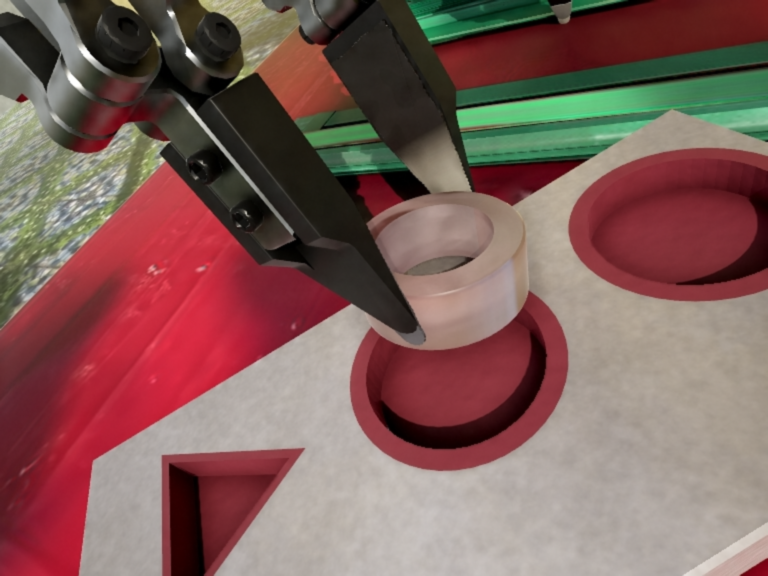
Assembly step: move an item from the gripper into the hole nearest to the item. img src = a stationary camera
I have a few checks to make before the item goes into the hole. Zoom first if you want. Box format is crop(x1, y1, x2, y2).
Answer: crop(250, 110, 650, 510)
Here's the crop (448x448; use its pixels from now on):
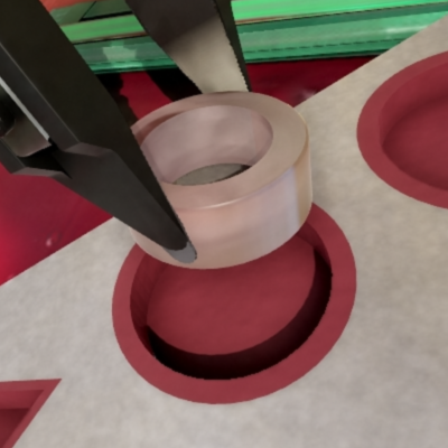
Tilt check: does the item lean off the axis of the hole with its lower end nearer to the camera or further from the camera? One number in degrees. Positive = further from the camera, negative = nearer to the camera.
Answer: -5
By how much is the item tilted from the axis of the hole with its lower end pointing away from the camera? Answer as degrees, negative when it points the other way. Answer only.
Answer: -5
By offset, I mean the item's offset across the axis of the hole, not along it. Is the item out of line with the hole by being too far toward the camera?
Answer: No
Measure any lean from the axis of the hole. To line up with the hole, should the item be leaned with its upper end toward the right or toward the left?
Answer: Its upper end should be leaned toward the left.
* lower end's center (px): (216, 201)
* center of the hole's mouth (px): (224, 279)
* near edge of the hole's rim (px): (265, 369)
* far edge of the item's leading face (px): (191, 154)
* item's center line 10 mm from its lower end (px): (209, 166)
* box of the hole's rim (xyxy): [130, 200, 331, 379]
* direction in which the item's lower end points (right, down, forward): [0.24, 0.75, 0.62]
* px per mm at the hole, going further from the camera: 3.9
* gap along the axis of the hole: 4.7 mm
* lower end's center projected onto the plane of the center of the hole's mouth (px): (222, 213)
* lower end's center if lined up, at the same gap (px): (217, 267)
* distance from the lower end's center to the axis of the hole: 18.3 mm
